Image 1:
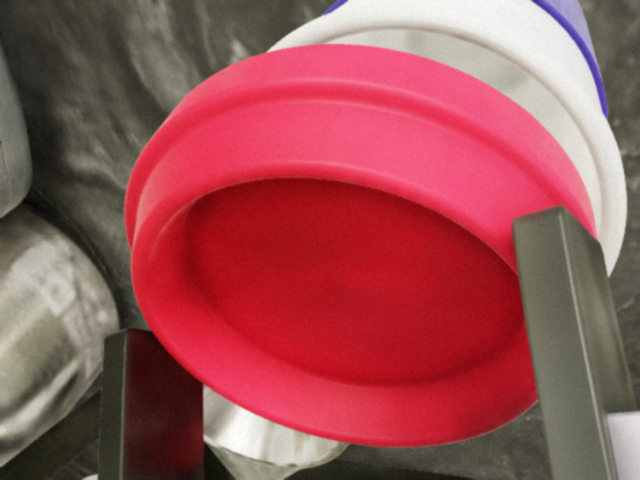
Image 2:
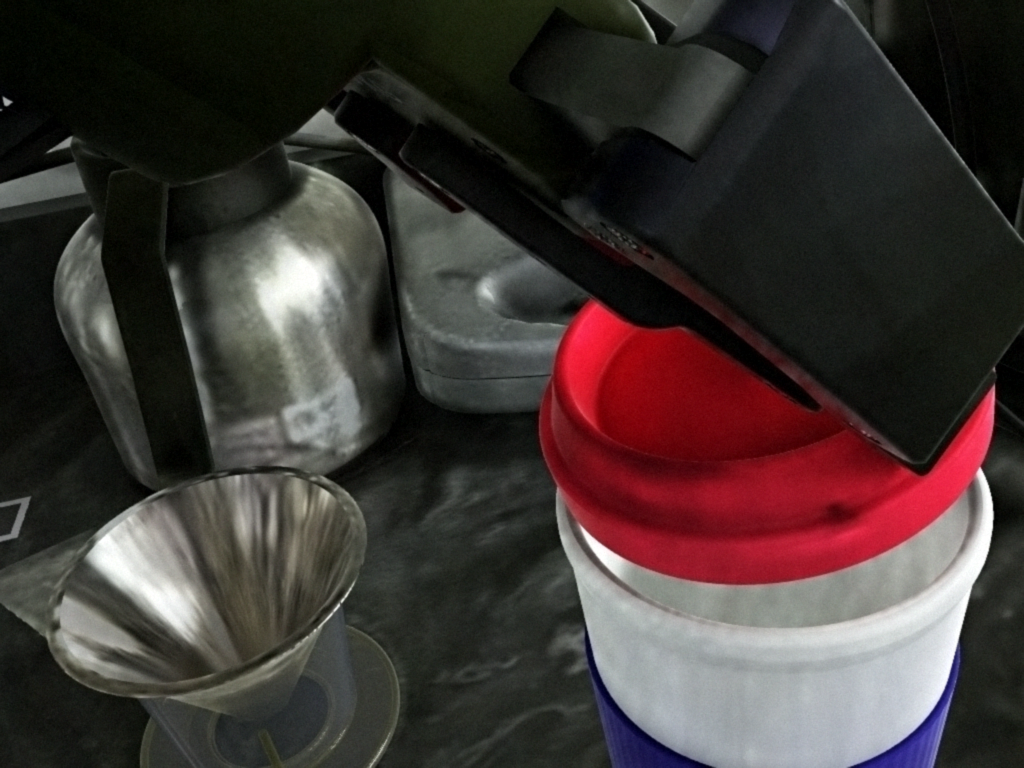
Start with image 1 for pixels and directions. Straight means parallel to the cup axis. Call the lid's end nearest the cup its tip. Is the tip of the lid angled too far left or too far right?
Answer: Too far left

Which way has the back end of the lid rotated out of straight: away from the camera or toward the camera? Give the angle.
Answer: Away from the camera, 8°

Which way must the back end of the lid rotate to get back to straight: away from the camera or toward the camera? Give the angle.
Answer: Toward the camera, 8°

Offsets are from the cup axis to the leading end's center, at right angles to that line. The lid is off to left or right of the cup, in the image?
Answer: Left
